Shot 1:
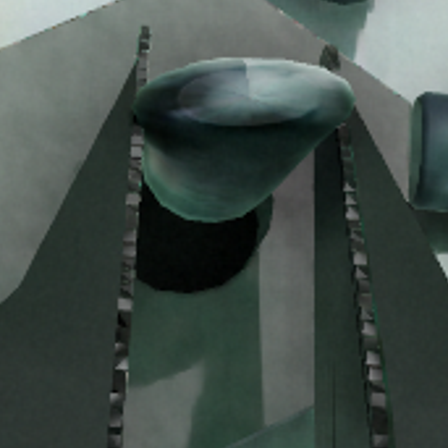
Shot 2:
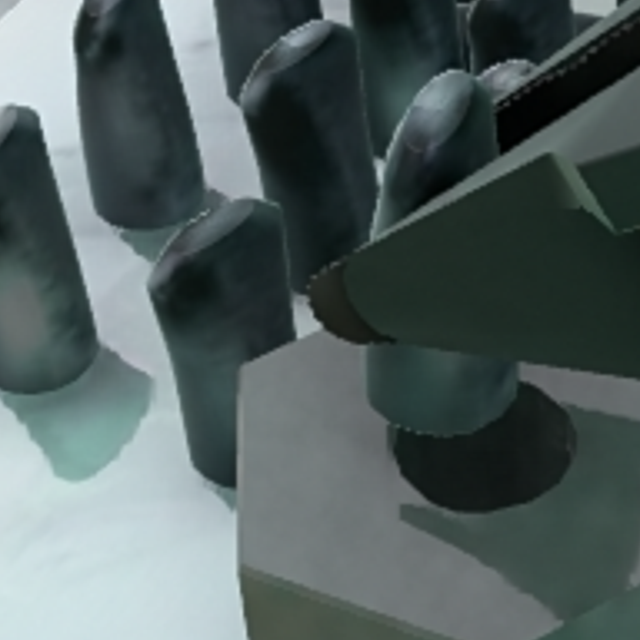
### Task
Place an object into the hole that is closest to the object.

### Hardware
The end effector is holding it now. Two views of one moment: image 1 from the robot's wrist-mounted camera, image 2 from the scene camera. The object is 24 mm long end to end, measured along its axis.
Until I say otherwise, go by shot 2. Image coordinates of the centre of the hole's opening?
[484, 443]

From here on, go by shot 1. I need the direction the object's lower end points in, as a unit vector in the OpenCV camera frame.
[-0.10, 0.33, 0.94]

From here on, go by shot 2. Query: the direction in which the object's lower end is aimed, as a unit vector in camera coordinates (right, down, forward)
[-0.01, 0.75, 0.66]

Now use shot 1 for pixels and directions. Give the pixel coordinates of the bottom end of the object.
[209, 150]

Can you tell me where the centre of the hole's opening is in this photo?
[184, 205]

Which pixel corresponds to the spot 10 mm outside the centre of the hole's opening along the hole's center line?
[189, 187]

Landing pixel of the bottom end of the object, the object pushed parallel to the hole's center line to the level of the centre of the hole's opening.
[207, 156]

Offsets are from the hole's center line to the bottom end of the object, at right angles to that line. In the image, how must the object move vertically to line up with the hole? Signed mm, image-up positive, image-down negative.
-3.9 mm

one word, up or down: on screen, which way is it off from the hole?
up

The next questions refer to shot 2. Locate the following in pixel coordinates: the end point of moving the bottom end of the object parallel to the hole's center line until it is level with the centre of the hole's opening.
[442, 414]

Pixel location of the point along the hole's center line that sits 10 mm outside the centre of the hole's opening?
[478, 341]

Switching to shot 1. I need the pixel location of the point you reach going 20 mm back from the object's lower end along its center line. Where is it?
[239, 110]

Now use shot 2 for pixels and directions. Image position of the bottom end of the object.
[441, 387]

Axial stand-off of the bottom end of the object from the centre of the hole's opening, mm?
2.7 mm

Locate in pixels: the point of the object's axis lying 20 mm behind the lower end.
[440, 165]

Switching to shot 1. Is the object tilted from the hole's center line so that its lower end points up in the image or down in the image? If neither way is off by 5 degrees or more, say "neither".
neither
